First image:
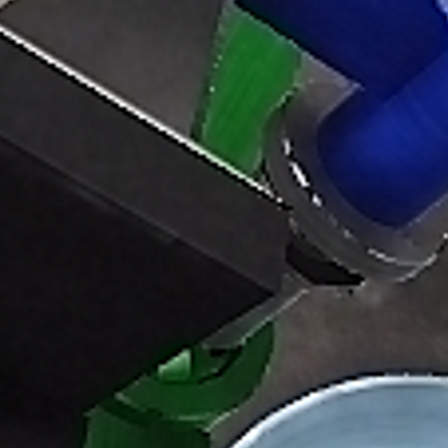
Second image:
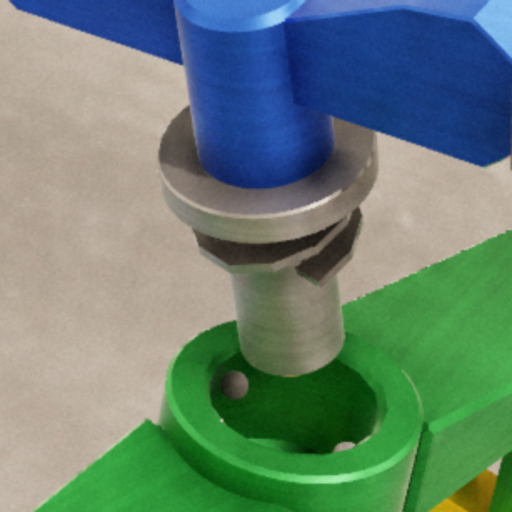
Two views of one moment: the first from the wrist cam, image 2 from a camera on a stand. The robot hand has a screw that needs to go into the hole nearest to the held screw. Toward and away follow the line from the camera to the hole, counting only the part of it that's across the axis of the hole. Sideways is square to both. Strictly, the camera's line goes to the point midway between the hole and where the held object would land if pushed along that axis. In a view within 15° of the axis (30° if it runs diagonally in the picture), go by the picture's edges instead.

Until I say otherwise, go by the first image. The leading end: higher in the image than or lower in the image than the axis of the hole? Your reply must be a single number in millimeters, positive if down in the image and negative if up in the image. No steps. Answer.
+3.1

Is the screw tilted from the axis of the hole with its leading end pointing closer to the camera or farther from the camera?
closer

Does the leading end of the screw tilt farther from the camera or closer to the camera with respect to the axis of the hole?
closer
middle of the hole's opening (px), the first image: (169, 302)
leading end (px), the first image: (199, 311)
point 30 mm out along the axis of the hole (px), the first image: (289, 192)
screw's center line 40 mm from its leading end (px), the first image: (428, 119)
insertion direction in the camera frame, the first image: [-0.54, 0.50, 0.68]
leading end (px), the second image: (293, 349)
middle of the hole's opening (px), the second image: (295, 394)
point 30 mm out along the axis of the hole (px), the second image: (338, 181)
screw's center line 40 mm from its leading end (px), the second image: (256, 74)
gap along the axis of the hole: 4.1 mm
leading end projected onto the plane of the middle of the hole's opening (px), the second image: (288, 377)
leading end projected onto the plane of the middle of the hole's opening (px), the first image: (184, 324)

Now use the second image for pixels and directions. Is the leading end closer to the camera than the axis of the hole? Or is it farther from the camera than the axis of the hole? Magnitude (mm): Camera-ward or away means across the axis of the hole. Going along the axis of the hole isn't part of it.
farther, 2.9 mm

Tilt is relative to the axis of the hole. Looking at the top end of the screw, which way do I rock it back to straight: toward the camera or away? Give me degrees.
Away from the camera, 7°

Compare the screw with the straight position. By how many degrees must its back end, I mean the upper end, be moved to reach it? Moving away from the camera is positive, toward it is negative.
+7°
